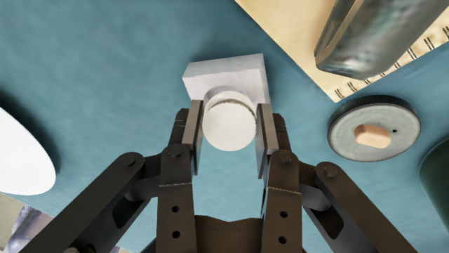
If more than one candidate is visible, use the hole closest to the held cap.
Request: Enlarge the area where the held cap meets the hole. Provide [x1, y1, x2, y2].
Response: [180, 50, 310, 180]
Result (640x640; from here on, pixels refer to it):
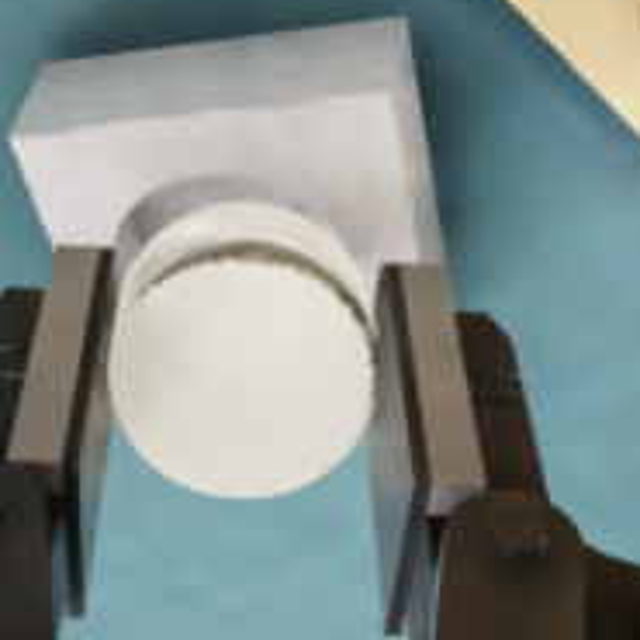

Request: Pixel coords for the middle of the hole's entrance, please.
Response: (232, 274)

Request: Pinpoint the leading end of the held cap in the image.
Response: (242, 319)

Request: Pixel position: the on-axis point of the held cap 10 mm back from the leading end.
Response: (243, 351)

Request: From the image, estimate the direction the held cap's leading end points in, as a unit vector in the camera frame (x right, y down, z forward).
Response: [0.01, -0.41, 0.91]

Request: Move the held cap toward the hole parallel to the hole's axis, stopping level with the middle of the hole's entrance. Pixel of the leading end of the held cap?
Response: (264, 231)

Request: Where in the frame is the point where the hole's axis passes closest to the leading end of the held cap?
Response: (208, 362)

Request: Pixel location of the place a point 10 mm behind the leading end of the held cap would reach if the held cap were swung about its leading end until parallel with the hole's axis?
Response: (228, 375)

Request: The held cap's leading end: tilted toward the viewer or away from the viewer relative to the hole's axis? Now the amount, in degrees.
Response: Away, 21°

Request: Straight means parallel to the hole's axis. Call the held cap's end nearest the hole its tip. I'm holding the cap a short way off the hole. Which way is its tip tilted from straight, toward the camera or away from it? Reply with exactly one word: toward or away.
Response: away

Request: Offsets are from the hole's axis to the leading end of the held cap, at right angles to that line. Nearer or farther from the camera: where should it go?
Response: farther

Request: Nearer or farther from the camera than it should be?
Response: nearer

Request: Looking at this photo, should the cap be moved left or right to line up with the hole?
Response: It should be moved left.

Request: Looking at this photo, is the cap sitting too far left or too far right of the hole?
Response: It's sitting too far right.

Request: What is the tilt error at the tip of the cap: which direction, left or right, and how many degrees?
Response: Left, 5°

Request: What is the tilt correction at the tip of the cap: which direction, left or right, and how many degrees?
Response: Right, 5°
